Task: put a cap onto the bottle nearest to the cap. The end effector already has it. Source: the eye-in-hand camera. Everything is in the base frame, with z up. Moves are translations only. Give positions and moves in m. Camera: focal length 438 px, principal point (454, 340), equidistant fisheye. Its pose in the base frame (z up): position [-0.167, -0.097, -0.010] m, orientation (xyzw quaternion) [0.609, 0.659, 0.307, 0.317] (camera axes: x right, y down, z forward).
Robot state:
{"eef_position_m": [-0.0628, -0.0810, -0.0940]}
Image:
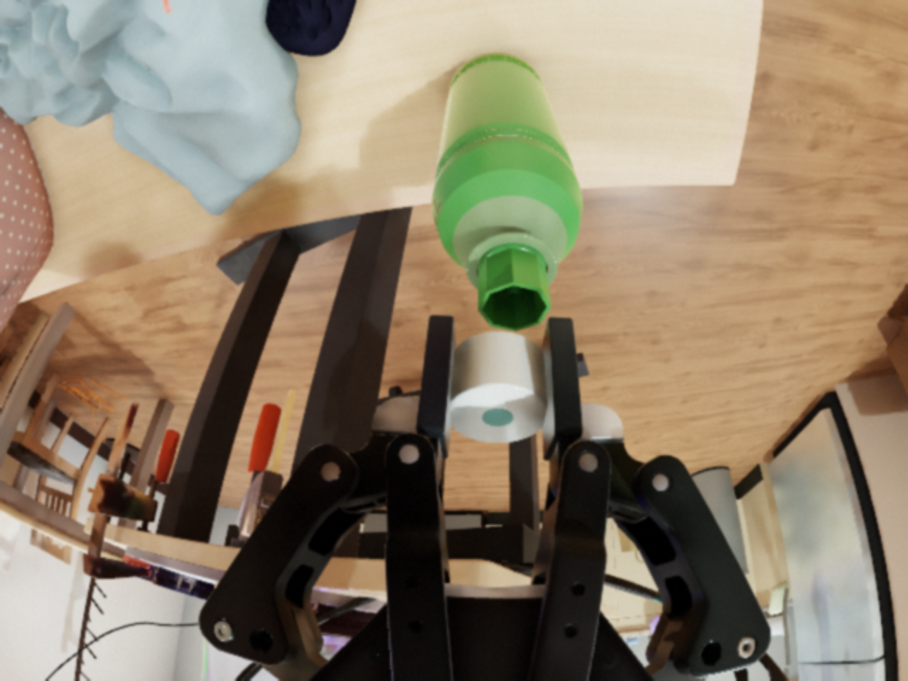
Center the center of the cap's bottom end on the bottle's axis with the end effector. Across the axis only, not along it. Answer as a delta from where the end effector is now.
[-0.0049, 0.0053, 0.0000]

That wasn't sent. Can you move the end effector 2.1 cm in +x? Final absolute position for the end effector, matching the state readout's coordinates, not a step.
[-0.0418, -0.0810, -0.0940]
